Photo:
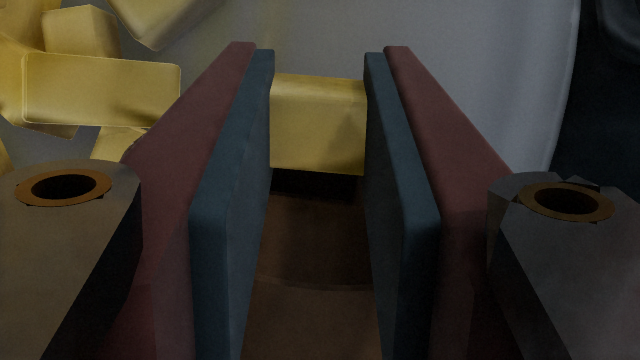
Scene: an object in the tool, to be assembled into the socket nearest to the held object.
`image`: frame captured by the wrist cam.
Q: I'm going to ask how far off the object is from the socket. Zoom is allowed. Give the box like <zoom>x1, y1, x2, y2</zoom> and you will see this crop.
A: <zoom>170, 0, 480, 310</zoom>
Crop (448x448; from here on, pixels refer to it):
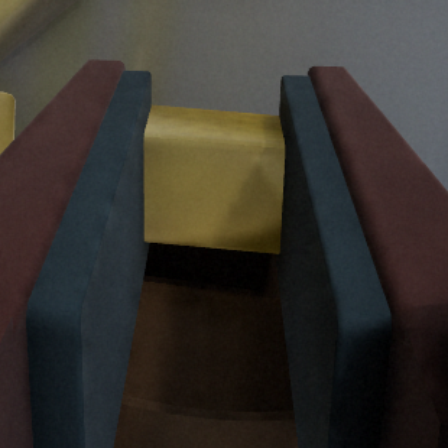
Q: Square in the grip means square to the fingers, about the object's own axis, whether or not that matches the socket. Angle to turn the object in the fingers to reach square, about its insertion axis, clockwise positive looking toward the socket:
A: -4°
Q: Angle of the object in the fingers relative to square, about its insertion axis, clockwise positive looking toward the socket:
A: +4°
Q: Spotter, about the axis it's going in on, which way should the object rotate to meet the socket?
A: Counterclockwise
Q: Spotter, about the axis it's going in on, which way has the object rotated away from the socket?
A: Clockwise
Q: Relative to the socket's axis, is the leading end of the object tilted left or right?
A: right
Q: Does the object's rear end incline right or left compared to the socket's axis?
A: left
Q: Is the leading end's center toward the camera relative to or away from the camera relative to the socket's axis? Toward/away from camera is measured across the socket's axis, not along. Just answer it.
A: toward
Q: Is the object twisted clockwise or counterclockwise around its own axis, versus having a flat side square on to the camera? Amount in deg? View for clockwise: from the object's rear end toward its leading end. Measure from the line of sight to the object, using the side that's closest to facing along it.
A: clockwise, 4°
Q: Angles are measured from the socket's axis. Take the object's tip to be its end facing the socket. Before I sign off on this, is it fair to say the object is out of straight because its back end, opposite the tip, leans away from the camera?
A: Yes
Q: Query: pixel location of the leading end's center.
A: [202, 227]
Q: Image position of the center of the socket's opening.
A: [191, 258]
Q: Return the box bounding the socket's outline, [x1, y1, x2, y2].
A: [100, 220, 282, 299]
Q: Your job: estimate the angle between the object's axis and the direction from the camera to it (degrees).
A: 69°
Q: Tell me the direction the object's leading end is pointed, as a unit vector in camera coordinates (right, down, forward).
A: [-0.07, 0.92, 0.39]
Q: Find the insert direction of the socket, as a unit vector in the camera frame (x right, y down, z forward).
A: [-0.17, 0.88, 0.45]
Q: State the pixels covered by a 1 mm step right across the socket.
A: 8.3
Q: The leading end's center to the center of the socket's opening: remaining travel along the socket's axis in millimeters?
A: 7.8 mm
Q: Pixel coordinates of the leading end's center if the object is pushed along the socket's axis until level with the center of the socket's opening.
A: [190, 288]
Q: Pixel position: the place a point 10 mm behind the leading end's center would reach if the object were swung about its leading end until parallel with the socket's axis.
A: [217, 143]
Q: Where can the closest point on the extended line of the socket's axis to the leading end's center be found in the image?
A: [202, 199]
